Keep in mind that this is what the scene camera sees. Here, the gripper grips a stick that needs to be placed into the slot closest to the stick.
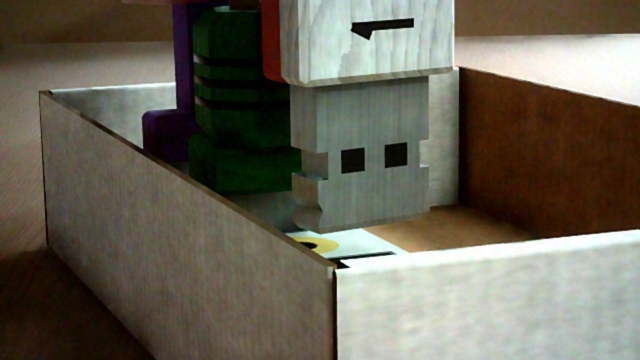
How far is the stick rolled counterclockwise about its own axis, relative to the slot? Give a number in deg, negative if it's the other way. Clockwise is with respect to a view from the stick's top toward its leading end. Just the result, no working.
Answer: 10
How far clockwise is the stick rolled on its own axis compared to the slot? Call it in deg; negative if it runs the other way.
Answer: -10
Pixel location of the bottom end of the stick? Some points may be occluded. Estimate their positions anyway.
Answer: [361, 222]
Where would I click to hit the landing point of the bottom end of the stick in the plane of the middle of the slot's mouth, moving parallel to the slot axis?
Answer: [362, 269]
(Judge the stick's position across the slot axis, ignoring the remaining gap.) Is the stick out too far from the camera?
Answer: No
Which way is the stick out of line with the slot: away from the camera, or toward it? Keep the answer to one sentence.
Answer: It is out of line toward the camera.
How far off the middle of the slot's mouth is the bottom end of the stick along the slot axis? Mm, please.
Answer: 12 mm
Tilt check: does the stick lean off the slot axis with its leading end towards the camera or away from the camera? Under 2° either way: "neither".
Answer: neither
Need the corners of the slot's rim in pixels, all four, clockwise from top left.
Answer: [250, 267], [387, 253], [415, 267], [273, 283]
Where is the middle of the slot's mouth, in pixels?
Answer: [332, 267]
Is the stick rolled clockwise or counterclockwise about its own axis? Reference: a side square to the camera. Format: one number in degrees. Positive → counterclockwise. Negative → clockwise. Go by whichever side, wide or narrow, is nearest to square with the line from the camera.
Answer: 33
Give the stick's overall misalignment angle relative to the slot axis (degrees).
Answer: 1°
